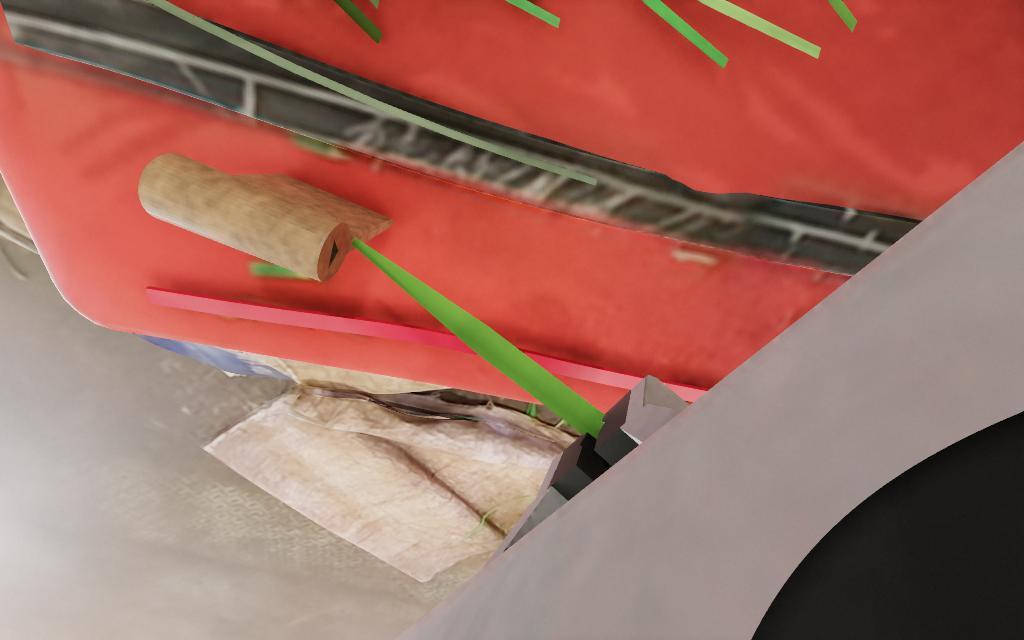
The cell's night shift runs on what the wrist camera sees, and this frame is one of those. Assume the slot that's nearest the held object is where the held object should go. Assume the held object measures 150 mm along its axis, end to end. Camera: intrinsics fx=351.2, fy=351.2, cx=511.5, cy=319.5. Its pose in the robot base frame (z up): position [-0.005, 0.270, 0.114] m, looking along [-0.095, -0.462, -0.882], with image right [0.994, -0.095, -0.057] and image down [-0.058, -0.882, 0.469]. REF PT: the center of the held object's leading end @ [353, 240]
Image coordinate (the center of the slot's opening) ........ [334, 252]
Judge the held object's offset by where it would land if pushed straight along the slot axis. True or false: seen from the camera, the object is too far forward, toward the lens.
True
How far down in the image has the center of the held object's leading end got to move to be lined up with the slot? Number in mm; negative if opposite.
+4
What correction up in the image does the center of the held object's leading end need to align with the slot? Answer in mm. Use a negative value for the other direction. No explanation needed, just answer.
-4
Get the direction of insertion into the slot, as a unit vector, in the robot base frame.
[-0.88, 0.48, 0.00]
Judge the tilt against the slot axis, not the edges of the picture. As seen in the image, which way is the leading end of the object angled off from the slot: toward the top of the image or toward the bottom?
top
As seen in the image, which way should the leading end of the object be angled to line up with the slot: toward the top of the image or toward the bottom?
bottom
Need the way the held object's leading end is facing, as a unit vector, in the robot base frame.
[-0.75, 0.62, -0.23]
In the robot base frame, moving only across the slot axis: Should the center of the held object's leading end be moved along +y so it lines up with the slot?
No
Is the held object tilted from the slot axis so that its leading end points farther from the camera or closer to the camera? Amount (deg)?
Farther, 7 deg
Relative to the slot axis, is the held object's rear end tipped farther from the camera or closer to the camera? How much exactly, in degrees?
Closer, 7 deg
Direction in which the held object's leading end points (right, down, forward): [-0.80, -0.61, -0.01]
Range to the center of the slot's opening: 9.5 cm
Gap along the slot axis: 3 mm
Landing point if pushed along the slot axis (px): [339, 234]
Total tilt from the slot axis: 17 deg
